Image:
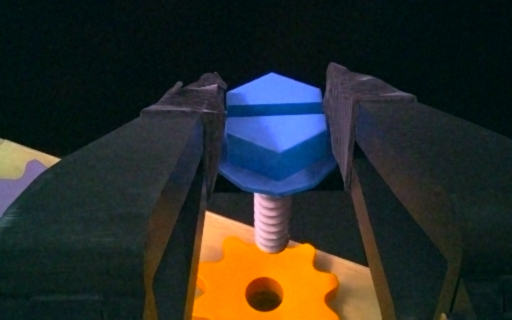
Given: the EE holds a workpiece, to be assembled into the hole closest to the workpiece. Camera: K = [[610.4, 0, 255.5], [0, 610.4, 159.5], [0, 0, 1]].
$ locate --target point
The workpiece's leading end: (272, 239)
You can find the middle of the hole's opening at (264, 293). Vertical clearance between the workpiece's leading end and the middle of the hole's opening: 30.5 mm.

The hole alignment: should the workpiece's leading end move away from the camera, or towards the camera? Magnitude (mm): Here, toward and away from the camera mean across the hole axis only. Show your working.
Bottom at (272, 239), hole at (264, 293)
Gap along the axis ≈ 30.5 mm
Pushed straight in, it lands at (270, 285)
Its miss has a component of 8.4 px away from the camera
Scale that way ≈ 2.55 px/mm
Offset = 8.4 / 2.55 = 3.3 mm
So: Towards, 3.3 mm

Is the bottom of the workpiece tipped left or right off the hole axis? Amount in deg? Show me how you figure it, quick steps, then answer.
Bottom at (272, 239)
50 mm back along its center line: (274, 134)
If it were straight, that would be at (277, 133)
The difference has a component of 2.5 px left
At about 3.92 px/mm, that's 2.5 / 3.92 = 0.6 mm
Its back end leans asin(0.6 / 50) = 1° that way, so its bottom points right
So: Right, 1 degree

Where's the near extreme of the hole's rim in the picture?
(263, 311)

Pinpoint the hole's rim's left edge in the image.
(245, 292)

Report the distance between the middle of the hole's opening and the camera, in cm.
22.1 cm

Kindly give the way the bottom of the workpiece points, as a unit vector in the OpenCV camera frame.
[0.01, 0.64, 0.77]

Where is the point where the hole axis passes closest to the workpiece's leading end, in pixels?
(266, 248)
